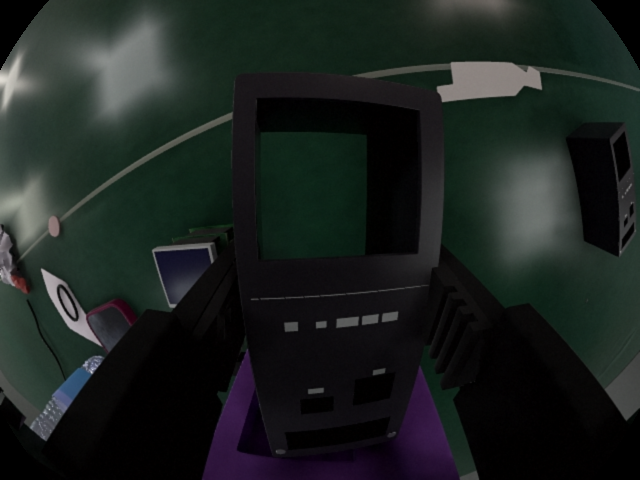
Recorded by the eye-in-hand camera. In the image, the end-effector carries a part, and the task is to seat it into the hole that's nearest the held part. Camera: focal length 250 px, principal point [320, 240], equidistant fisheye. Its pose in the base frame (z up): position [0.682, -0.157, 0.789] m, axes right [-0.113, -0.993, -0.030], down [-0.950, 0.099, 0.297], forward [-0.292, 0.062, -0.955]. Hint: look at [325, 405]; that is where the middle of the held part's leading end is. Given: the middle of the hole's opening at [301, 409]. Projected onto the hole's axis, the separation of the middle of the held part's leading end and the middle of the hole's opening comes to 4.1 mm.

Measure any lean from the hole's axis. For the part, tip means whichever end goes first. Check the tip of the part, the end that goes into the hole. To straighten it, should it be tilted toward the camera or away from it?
Away from it

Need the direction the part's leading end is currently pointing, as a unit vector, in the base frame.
[-0.99, 0.11, 0.09]

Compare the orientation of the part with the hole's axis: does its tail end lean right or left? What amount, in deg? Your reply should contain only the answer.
0.4° left

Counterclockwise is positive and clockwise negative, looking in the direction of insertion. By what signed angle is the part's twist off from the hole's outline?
+10.9°

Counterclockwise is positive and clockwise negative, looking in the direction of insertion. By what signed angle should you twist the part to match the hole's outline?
-10.9°

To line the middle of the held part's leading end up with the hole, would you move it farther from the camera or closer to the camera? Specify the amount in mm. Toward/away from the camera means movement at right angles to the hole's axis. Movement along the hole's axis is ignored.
0.8 mm farther

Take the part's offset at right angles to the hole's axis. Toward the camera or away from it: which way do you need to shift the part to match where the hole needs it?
Away

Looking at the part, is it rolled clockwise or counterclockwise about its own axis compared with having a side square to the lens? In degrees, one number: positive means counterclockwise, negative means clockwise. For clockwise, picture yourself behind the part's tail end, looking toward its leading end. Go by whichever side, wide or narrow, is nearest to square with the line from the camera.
+10.4

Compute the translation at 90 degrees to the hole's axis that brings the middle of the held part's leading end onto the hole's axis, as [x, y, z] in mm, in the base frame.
[1.1, 9.1, -0.2]

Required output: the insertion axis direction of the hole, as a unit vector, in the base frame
[-0.99, 0.12, 0.00]

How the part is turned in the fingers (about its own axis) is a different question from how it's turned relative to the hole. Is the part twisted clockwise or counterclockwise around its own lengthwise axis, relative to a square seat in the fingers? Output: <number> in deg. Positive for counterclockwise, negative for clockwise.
+10.0

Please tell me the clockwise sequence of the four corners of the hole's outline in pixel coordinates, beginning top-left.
[261, 366], [350, 370], [357, 460], [236, 451]

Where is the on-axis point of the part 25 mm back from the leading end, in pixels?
[326, 355]

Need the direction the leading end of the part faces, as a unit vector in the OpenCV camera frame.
[0.00, 0.98, 0.21]

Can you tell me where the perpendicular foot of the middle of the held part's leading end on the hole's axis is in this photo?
[300, 403]

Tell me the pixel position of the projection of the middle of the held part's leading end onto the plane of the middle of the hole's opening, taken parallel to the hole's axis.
[325, 410]
